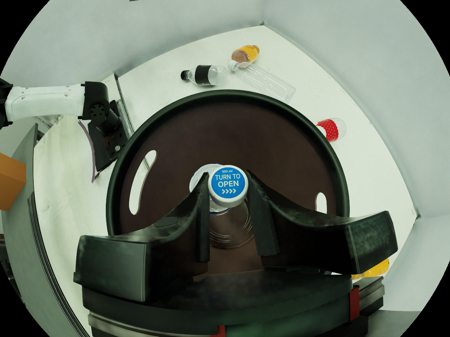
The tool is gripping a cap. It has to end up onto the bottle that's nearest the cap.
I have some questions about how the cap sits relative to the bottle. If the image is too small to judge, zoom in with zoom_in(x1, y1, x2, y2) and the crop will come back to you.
zoom_in(170, 150, 280, 260)
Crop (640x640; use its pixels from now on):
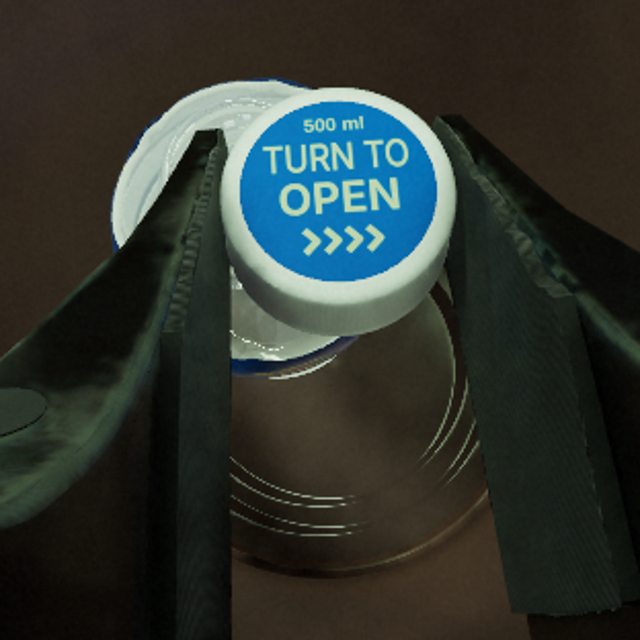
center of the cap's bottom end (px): [337, 229]
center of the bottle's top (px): [241, 171]
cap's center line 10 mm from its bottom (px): [338, 202]
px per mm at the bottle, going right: 6.4
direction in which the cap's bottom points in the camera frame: [0.01, 0.46, 0.89]
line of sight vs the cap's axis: 20°
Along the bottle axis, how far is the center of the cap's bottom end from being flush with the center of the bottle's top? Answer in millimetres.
Unclear from nearly end-on: roughly 7 to 23 mm. A look from the side would help.
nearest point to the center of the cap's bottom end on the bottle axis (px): [234, 148]
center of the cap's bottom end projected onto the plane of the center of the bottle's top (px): [334, 244]
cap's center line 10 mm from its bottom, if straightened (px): [339, 216]
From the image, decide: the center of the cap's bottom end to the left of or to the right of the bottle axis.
right
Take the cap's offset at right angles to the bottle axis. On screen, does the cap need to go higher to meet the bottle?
Yes
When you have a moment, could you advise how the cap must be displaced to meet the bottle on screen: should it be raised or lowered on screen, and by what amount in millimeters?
Raised, 11.6 mm
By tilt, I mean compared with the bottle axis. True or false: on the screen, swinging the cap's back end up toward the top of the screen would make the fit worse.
True
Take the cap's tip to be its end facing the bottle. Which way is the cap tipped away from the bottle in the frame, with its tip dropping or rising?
dropping
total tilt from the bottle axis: 11°
